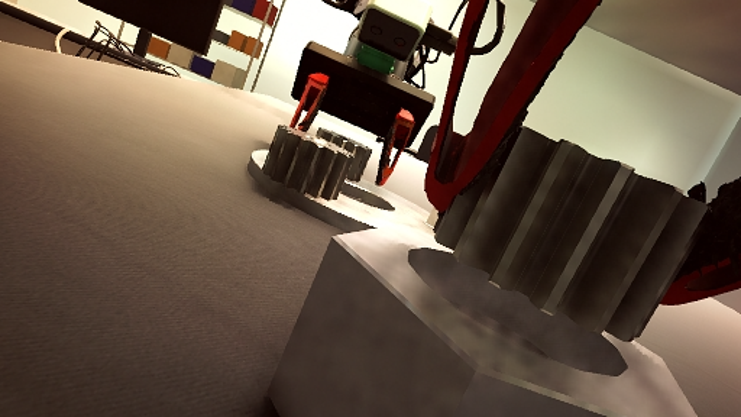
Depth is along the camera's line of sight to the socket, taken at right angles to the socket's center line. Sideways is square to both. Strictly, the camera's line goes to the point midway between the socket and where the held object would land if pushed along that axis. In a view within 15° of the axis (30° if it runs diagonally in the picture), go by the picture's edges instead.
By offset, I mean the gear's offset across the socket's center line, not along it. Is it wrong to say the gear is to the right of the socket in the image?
No
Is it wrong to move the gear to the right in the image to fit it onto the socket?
Yes
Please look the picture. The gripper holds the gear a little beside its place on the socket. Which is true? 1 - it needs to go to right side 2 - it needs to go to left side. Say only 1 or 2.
2
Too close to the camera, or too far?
Too far.
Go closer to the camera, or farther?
Closer.
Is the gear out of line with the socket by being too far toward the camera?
No
